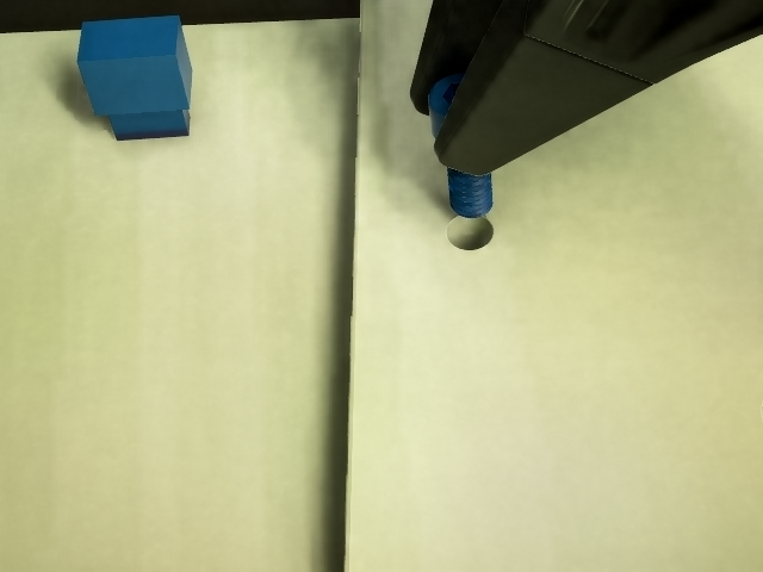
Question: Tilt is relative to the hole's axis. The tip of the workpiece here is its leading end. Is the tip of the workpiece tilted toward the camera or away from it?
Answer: toward
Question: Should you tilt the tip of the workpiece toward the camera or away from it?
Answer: away
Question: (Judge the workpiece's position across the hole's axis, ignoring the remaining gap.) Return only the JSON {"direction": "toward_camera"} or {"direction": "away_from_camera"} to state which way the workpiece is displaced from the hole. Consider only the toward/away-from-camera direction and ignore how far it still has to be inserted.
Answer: {"direction": "away_from_camera"}
